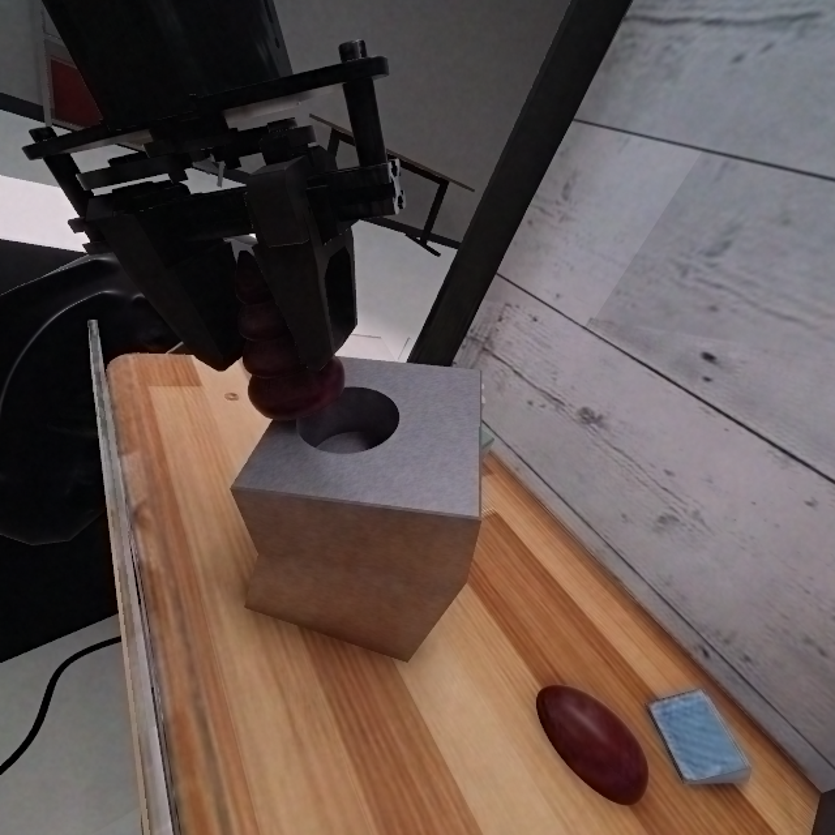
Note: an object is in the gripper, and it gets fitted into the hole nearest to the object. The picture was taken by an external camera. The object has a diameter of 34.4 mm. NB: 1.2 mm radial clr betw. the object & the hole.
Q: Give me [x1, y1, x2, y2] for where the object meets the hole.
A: [150, 190, 460, 500]
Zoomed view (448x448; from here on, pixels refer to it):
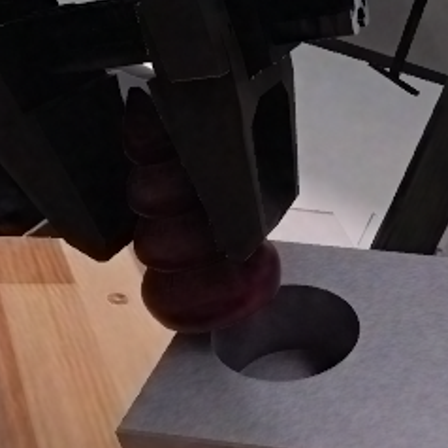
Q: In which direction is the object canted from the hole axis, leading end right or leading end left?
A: Right
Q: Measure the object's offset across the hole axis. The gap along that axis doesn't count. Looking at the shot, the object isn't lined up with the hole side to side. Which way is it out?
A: Left
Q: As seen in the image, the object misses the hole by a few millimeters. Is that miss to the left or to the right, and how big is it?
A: To the left, 14.6 mm
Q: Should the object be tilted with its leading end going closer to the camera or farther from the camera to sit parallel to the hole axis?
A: Farther
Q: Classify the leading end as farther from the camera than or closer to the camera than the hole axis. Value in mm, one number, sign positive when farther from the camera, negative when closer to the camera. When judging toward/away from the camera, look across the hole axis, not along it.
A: 10.2
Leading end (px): [223, 301]
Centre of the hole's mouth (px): [286, 328]
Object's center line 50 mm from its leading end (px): [138, 99]
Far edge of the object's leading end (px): [222, 273]
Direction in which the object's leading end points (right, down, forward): [0.18, 0.79, 0.58]
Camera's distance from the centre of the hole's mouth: 14.5 cm
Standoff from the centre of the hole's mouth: 3.3 mm
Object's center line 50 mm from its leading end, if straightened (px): [184, 101]
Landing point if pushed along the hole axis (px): [224, 311]
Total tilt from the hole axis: 13.2°
